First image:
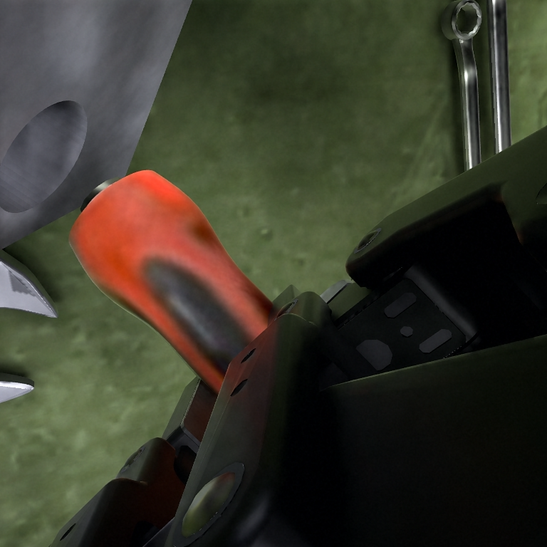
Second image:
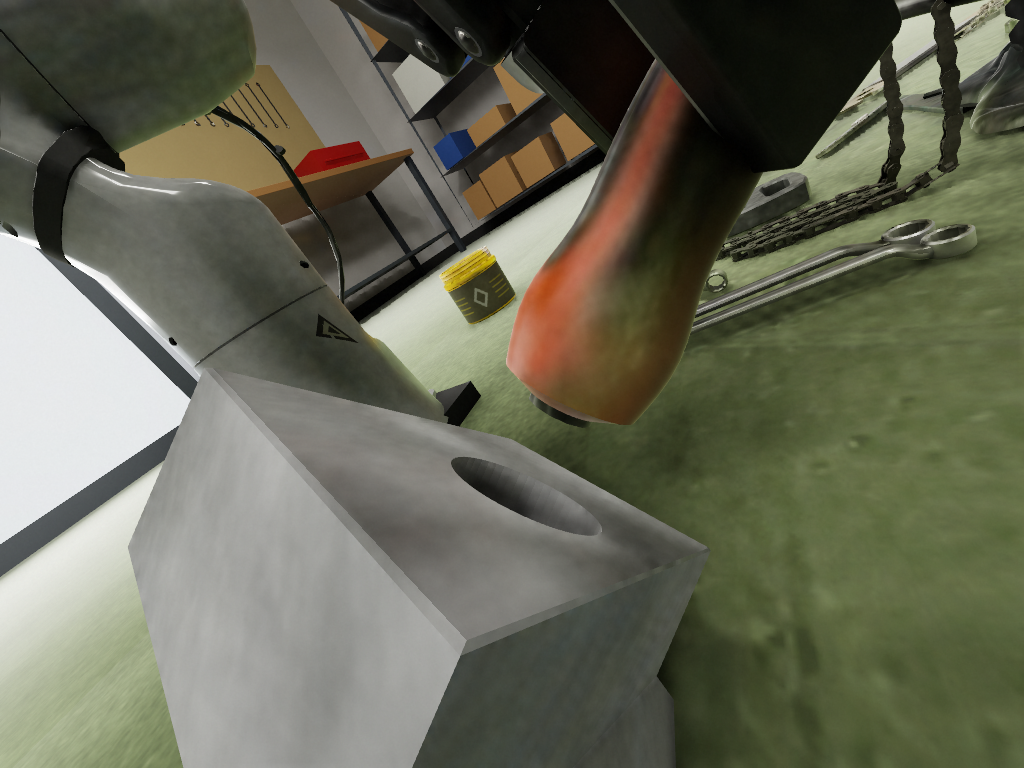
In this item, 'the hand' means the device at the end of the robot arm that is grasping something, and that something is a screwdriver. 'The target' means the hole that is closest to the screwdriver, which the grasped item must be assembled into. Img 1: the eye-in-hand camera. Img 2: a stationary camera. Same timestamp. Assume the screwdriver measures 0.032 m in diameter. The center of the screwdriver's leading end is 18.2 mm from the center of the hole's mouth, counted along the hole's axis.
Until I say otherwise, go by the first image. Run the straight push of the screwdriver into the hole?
Not yet. Swing the screwdriver's rear end 14 degrees toward the top of the picture and 3 degrees further from the camera, pivoting on its leading end. Then slide it straight in.
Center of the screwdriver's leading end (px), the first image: (102, 196)
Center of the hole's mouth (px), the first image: (44, 158)
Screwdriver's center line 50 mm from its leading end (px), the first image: (234, 340)
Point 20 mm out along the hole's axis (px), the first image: (109, 200)
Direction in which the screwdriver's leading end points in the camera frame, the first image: [-0.68, -0.72, 0.09]
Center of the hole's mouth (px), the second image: (525, 491)
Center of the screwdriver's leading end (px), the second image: (559, 410)
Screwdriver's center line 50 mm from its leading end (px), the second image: (679, 163)
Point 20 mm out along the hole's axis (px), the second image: (564, 402)
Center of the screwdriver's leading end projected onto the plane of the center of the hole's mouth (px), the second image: (524, 491)
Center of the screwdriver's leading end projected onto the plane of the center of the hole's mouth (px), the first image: (44, 158)
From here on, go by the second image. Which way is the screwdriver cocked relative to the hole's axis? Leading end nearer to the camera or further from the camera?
Further
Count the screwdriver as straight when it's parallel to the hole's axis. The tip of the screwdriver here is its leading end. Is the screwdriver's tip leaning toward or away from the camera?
It's leaning away from the camera.
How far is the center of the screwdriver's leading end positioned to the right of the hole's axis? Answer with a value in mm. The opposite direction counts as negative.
-0.3
